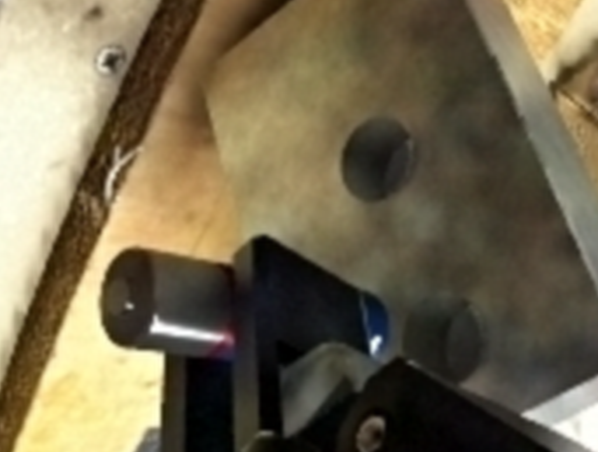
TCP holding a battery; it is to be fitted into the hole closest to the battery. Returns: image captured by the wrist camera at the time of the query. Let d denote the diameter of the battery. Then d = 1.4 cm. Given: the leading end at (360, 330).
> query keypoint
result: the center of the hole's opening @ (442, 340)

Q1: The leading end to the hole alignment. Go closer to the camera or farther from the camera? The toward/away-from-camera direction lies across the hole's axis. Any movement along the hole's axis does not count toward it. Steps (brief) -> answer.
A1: Leading end at (360, 330), hole at (442, 340)
Gap along the axis ≈ 19.0 mm
Pushed straight in, it lands at (419, 337)
Its miss has a component of 22.6 px farther from the camera
Scale that way ≈ 4.5 px/mm
Offset = 22.6 / 4.5 = 5.0 mm
Answer: closer
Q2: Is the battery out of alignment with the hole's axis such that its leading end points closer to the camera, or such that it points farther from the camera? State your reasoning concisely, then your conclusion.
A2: Leading end at (360, 330)
50 mm back along its center line: (119, 295)
If it were straight, that would be at (133, 299)
The difference has a component of 15.9 px farther from the camera
At about 4.64 px/mm, that's 15.9 / 4.64 = 3.4 mm
Its tail end leans asin(3.4 / 50) = 4° that way, so its leading end points closer to the camera
Answer: closer
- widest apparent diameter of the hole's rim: 96 px
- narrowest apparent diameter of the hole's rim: 82 px
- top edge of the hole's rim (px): (448, 292)
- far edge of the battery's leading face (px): (330, 326)
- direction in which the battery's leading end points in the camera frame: [0.61, 0.20, 0.76]
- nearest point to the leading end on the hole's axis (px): (383, 333)
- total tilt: 4°
